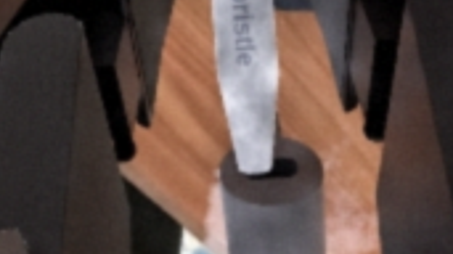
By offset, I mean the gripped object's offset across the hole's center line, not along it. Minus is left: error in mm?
-4.2 mm

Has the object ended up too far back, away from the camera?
No

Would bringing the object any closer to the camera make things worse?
Yes

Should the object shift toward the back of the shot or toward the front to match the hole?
Toward the back
